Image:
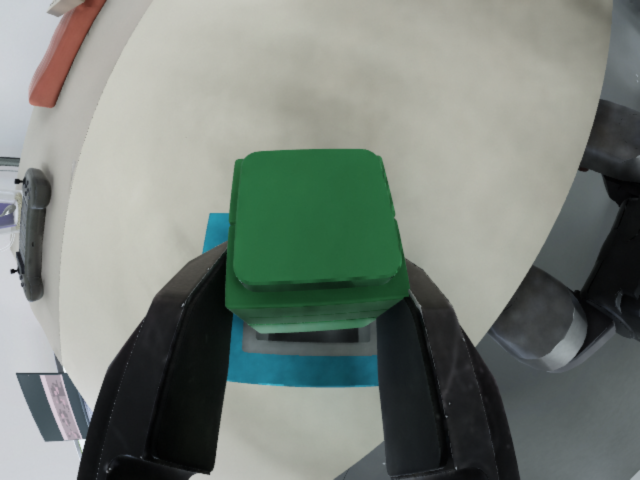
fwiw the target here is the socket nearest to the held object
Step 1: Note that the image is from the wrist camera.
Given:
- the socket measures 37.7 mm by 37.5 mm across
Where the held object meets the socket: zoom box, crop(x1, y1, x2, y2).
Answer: crop(200, 190, 400, 390)
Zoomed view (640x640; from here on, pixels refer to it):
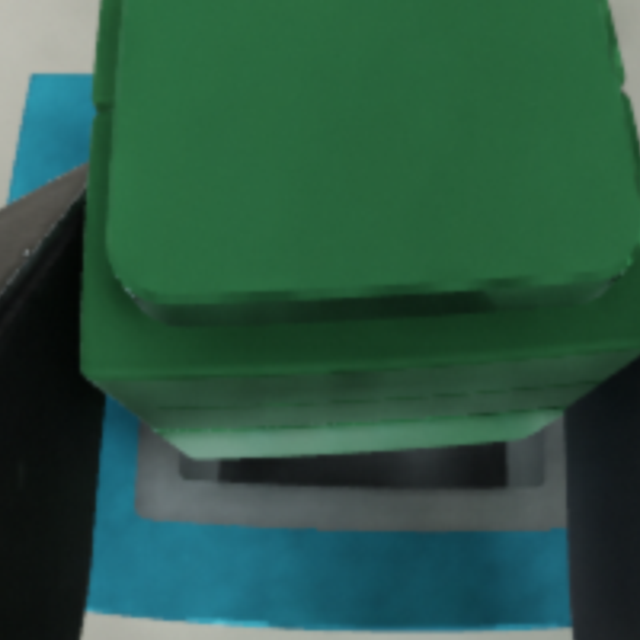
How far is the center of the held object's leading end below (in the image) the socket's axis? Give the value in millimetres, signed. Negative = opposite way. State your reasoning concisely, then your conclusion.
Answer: Leading end at [349, 288], socket at [365, 309]
Gap along the axis ≈ 8.3 mm
Pushed straight in, it lands at [350, 308]
Its miss has a component of 1.0 px up in the image
Scale that way ≈ 9.22 px/mm
Offset = 1.0 / 9.22 = 0.1 mm
=> -0.1
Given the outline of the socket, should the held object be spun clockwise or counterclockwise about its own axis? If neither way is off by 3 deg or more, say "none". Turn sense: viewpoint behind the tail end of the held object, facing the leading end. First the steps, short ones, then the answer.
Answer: Across its leading end, its midline runs from [185, 295] to [511, 278]
Matched to the socket, that would run from [185, 281] to [512, 292]
So it's rolled about 5° counterclockwise
=> clockwise
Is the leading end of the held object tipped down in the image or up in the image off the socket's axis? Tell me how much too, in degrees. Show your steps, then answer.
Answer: Leading end at [349, 288]
30 mm back along its center line: [359, 156]
If it were straight, that would be at [341, 173]
The difference has a component of 16.8 px up in the image
At about 14.23 px/mm, that's 16.8 / 14.23 = 1.2 mm
Its tail end leans asin(1.2 / 30) = 2° that way, so its leading end points down in the image
=> down, 2 deg
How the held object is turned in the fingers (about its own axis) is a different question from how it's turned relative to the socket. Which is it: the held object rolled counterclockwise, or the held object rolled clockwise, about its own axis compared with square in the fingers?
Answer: counterclockwise
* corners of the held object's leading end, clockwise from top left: [186, 147], [491, 134], [530, 438], [187, 459]
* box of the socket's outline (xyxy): [177, 142, 546, 487]
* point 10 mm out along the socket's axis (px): [365, 285]
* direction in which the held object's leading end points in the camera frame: [-0.06, 0.42, 0.91]
